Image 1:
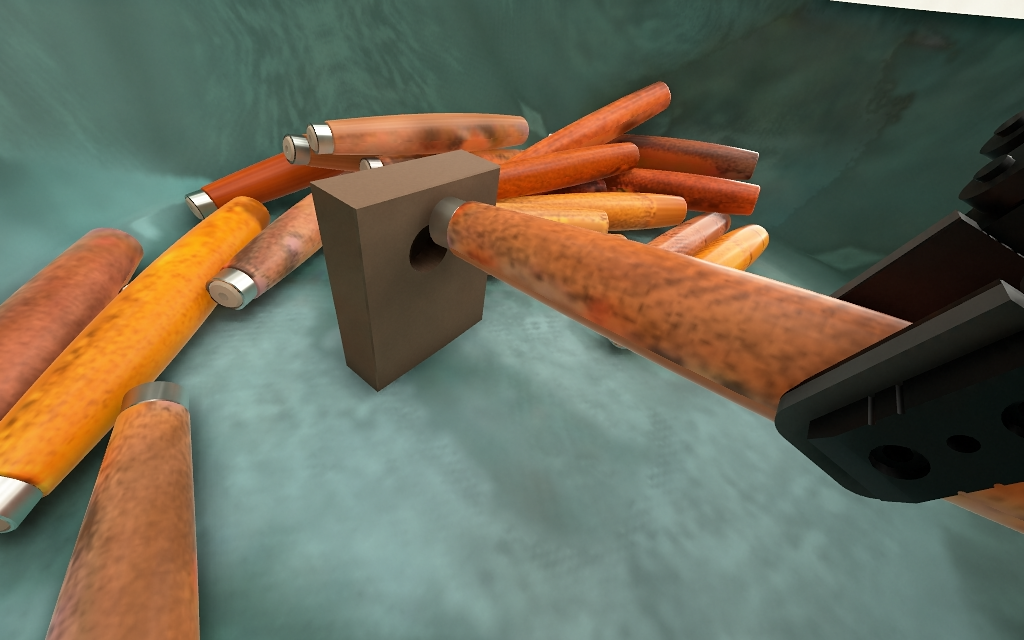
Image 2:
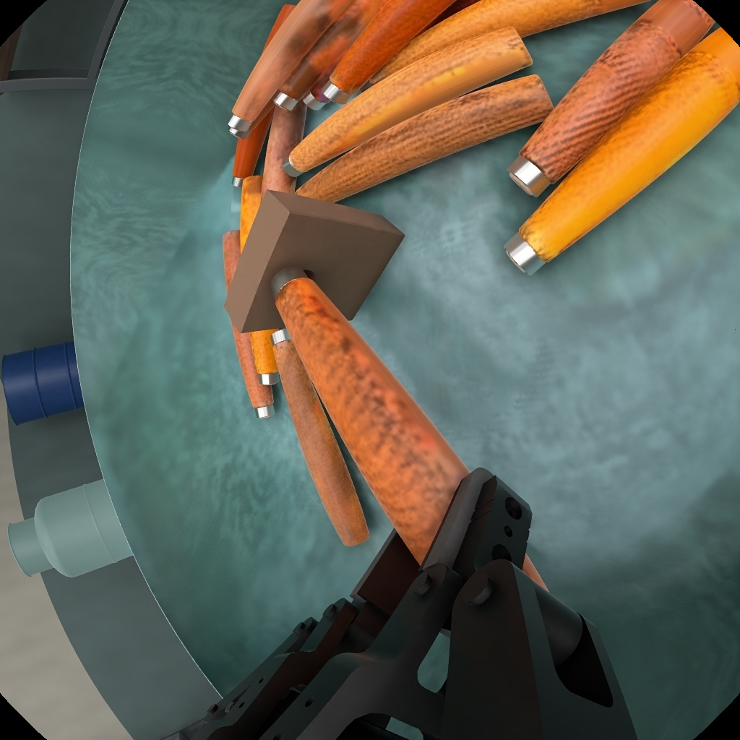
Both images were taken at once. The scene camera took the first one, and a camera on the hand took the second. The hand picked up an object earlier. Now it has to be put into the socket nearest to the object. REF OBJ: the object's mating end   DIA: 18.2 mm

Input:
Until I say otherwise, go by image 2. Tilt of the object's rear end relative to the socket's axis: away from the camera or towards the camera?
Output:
Towards
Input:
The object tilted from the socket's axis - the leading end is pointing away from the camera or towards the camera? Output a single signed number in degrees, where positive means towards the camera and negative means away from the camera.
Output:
-5
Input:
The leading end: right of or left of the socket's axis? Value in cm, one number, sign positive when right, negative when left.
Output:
-0.26
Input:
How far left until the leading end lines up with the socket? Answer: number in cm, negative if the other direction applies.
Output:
-0.26
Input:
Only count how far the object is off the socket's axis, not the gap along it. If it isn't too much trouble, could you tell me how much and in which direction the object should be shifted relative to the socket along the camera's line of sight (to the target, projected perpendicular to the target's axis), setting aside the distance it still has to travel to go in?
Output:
11.3 mm away from the camera
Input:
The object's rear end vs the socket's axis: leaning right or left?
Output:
Left
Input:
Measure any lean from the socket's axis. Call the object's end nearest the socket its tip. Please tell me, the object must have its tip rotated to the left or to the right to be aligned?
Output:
To the left.
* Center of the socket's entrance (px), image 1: (430, 248)
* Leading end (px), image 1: (444, 220)
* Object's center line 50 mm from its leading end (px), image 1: (564, 267)
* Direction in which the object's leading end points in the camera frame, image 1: [-0.79, -0.40, 0.46]
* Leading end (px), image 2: (286, 280)
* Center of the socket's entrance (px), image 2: (298, 286)
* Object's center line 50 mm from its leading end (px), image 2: (339, 361)
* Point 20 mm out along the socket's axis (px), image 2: (320, 313)
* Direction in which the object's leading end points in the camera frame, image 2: [-0.52, -0.75, 0.41]
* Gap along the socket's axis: 0.18 cm
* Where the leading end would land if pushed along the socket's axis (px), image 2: (284, 278)
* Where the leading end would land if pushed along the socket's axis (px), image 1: (440, 218)
